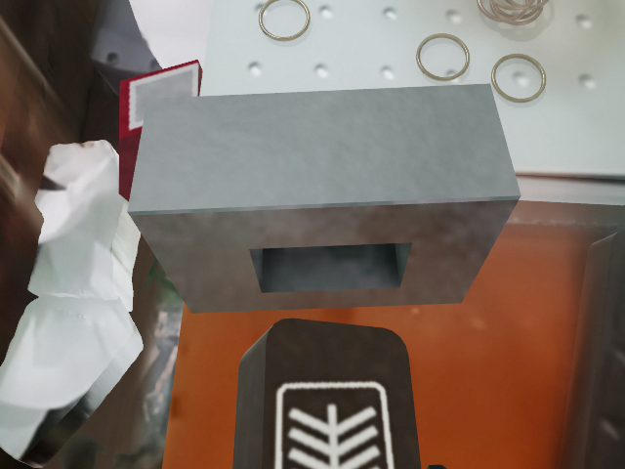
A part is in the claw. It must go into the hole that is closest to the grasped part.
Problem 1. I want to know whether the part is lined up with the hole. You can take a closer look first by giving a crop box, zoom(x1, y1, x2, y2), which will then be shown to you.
zoom(110, 129, 450, 469)
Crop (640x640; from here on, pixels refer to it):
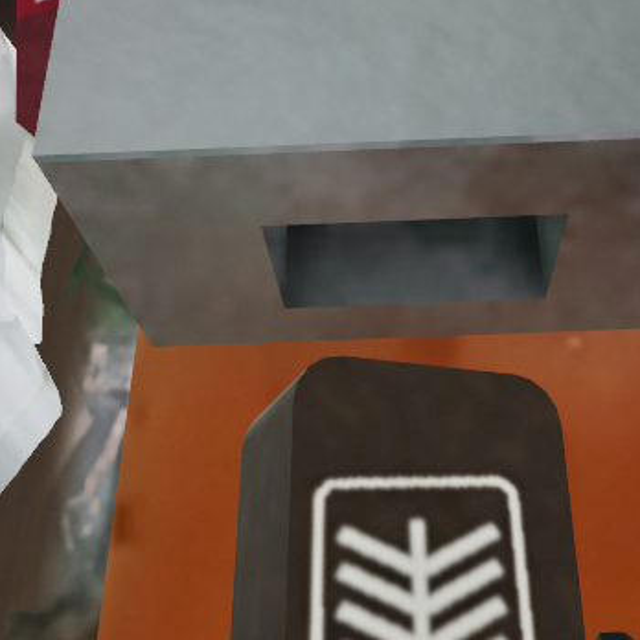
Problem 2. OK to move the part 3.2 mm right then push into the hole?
Not yet. Turn the part 24° counterclockwise, as seen from its back end. Then make that move, and push it straight in.
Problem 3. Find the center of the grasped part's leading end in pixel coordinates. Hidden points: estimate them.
(396, 392)
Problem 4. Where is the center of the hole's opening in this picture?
(414, 265)
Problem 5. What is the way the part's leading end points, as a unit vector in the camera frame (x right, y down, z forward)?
[-0.03, -0.88, 0.48]
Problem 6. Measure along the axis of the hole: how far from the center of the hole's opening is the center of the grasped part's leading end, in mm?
18.2 mm
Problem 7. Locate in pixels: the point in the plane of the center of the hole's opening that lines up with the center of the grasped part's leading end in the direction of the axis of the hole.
(391, 265)
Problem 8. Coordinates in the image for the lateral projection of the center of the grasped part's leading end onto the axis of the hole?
(420, 391)
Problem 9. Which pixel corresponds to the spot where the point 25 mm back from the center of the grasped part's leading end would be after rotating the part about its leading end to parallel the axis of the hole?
(403, 598)
